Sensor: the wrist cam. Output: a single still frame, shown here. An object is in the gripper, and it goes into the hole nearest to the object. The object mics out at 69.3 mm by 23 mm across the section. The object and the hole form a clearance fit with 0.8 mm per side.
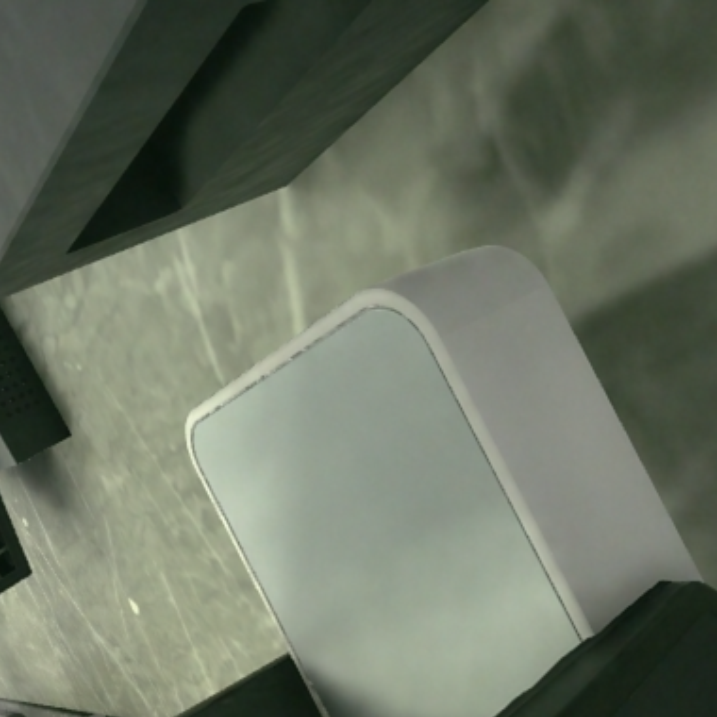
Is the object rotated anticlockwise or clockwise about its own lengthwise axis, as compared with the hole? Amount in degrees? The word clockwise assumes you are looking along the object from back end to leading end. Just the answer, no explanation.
clockwise, 1°
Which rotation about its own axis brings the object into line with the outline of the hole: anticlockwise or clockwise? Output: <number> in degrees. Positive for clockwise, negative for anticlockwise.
-1
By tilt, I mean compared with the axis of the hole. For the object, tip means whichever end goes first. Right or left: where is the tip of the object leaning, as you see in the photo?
right
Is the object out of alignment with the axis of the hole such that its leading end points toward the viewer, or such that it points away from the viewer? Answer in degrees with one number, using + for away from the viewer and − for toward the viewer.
+5
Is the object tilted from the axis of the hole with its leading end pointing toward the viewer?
no
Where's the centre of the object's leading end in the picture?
(318,335)
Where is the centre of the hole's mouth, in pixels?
(203,137)
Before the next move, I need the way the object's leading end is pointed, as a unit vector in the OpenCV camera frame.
[-0.46, -0.89, 0.01]
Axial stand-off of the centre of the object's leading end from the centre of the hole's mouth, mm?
34 mm
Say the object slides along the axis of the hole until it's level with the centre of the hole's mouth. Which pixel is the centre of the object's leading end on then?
(204,136)
